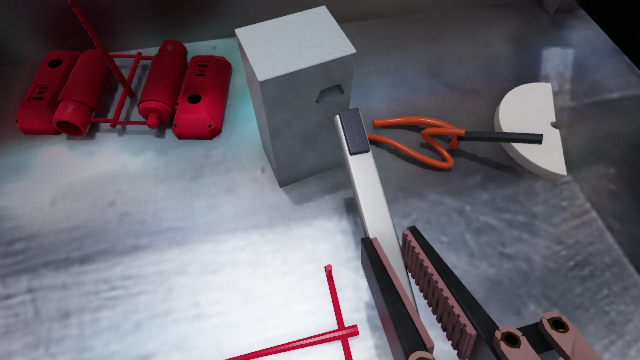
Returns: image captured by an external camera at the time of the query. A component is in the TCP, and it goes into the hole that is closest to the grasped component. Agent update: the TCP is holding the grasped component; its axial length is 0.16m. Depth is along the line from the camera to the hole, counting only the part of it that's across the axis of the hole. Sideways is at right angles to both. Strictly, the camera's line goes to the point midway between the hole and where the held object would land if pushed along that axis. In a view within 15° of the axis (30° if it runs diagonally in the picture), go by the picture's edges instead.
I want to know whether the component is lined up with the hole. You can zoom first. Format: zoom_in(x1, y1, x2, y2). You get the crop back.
zoom_in(250, 60, 410, 220)
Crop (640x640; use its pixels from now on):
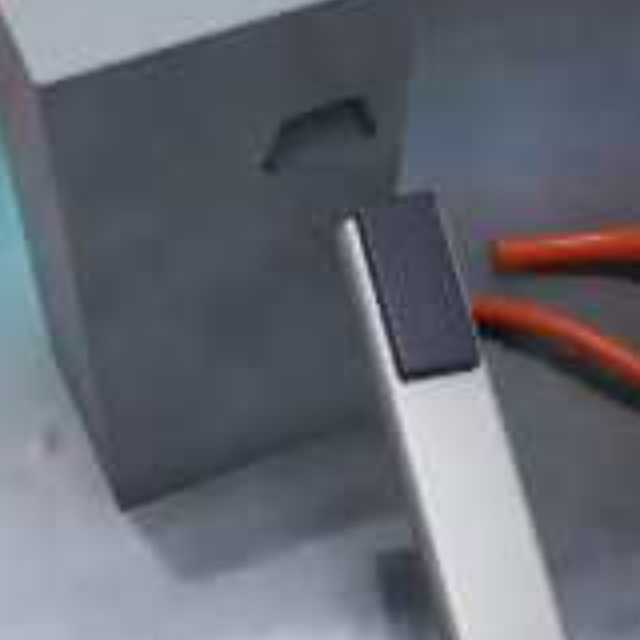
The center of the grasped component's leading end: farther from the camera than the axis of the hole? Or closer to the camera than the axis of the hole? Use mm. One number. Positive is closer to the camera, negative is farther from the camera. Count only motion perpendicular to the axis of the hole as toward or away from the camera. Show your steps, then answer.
Leading end at (387, 210), hole at (320, 134)
Gap along the axis ≈ 14.1 mm
Pushed straight in, it lands at (347, 143)
Its miss has a component of 22.0 px farther from the camera
Scale that way ≈ 4.09 px/mm
Offset = 22.0 / 4.09 = 5.4 mm
Answer: -5.4
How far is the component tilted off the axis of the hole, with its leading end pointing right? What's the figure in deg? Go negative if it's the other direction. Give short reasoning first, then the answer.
Leading end at (387, 210)
50 mm back along its center line: (477, 527)
If it were straight, that would be at (552, 484)
The difference has a component of 87.2 px left
At about 7.55 px/mm, that's 87.2 / 7.55 = 11.5 mm
Its back end leans asin(11.5 / 50) = 13° that way, so its leading end points right
Answer: 13
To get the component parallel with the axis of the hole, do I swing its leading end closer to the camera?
No
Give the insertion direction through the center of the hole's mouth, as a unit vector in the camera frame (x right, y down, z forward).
[-0.40, -0.80, 0.44]
